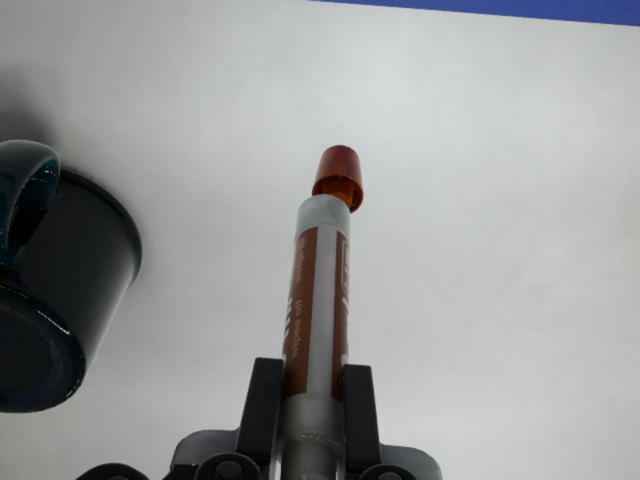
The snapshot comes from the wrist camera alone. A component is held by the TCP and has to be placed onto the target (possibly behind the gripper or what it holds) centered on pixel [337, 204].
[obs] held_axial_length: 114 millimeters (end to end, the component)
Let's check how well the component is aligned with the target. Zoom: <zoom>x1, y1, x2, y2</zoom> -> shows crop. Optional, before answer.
<zoom>240, 140, 420, 320</zoom>
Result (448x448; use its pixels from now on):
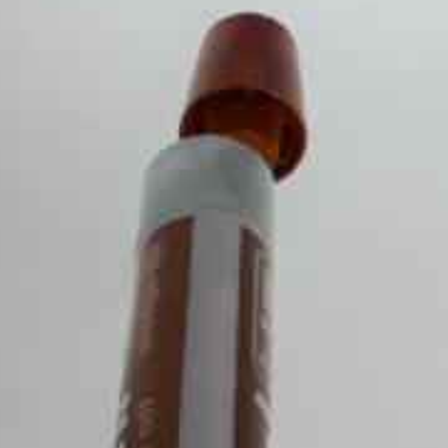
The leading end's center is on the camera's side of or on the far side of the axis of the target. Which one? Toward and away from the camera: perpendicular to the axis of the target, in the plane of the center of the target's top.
camera's side
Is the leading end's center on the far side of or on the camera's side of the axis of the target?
camera's side
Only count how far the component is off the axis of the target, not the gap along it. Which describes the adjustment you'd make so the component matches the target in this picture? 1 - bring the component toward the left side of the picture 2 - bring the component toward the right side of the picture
2
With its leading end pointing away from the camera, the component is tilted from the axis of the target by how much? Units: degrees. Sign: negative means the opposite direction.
0
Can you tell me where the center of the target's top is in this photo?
(241, 159)
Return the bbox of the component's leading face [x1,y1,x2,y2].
[142, 133, 275, 241]
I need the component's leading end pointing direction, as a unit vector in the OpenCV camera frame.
[0.04, -0.61, 0.79]
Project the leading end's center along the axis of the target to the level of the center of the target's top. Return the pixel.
(213, 137)
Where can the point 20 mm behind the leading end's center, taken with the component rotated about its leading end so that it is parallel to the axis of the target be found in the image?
(201, 283)
